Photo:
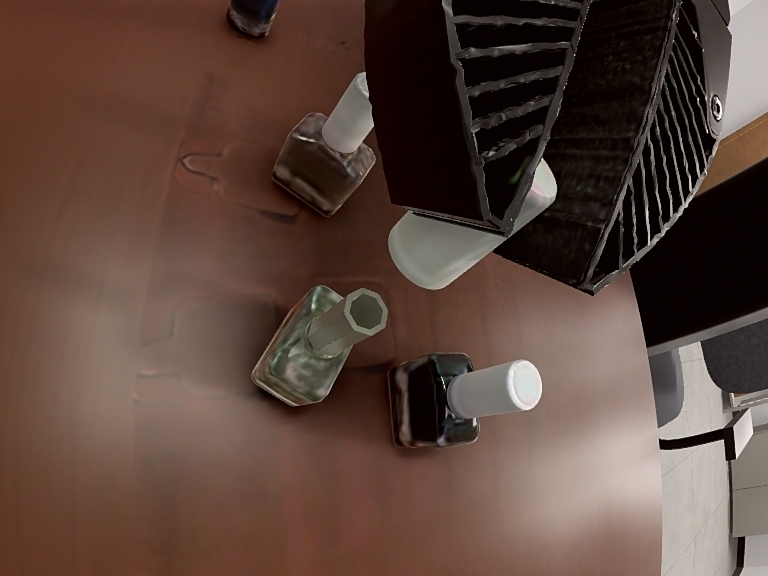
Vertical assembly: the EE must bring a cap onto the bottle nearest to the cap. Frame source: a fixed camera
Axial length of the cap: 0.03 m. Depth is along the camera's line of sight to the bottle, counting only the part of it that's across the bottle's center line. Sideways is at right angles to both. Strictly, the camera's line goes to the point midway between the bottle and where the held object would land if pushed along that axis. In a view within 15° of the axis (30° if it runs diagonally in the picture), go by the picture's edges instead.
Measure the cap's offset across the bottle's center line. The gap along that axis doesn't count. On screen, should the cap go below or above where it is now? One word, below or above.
below

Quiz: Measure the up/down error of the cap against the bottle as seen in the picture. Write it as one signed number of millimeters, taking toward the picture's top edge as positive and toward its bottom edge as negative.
+4 mm

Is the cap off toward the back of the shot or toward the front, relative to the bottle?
Toward the back

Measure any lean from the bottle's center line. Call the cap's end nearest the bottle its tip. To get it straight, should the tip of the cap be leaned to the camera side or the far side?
Lean it 5° to the far side.

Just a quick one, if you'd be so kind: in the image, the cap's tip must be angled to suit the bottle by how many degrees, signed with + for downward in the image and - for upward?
-5°
